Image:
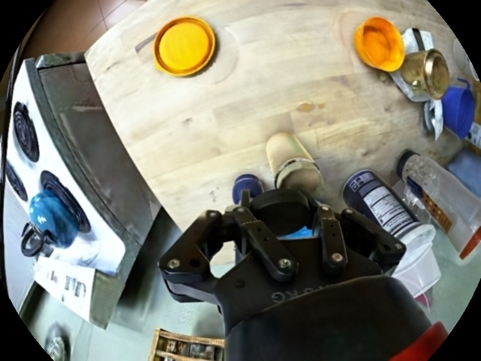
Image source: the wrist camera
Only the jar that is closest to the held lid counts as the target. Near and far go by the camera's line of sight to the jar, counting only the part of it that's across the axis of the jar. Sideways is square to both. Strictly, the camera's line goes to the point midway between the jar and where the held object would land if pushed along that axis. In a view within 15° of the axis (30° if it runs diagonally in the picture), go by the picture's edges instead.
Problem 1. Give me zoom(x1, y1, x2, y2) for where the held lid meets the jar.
zoom(180, 100, 360, 280)
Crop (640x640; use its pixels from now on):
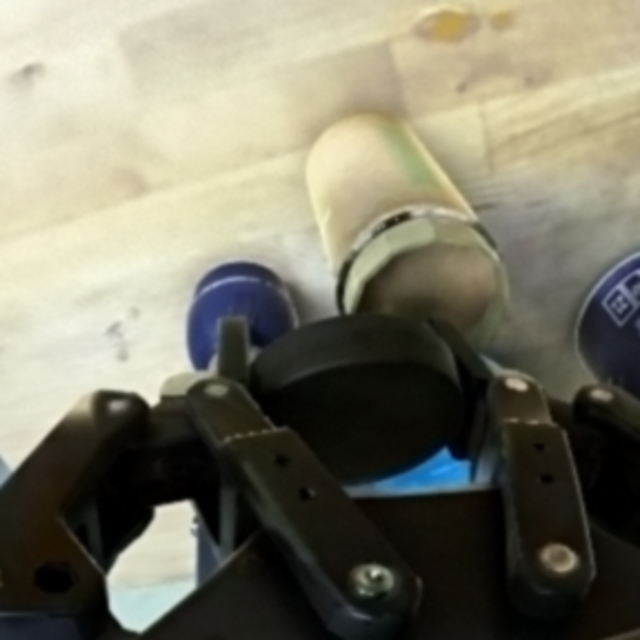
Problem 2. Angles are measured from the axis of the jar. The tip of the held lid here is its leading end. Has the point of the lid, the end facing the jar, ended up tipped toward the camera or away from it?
Toward the camera
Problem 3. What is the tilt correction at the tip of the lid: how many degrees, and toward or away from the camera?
9° away from the camera
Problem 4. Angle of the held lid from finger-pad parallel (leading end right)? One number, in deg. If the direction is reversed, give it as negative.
1
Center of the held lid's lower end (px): [349, 387]
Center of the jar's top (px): [431, 311]
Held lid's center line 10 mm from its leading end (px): [354, 422]
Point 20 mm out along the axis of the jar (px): [451, 361]
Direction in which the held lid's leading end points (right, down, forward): [0.02, -0.68, 0.73]
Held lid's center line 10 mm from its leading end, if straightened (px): [354, 417]
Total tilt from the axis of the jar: 10 deg
